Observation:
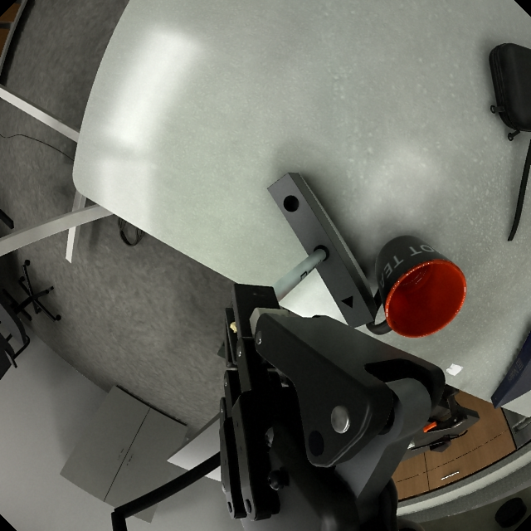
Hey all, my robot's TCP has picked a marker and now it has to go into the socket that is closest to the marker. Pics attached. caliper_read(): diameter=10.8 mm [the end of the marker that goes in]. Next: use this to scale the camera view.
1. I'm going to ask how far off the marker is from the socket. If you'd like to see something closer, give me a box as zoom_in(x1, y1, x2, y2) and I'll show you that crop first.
zoom_in(260, 200, 360, 300)
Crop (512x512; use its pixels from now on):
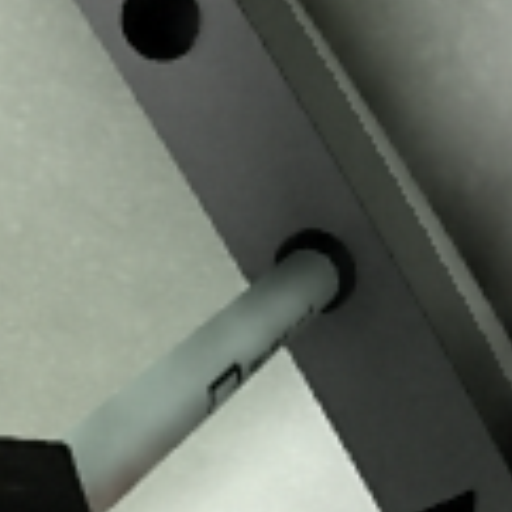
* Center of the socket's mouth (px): (314, 271)
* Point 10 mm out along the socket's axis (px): (299, 287)
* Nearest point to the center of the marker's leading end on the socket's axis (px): (307, 278)
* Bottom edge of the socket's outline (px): (311, 313)
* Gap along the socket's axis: 4 mm
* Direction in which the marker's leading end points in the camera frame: [0.51, -0.32, 0.80]
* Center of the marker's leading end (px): (310, 277)
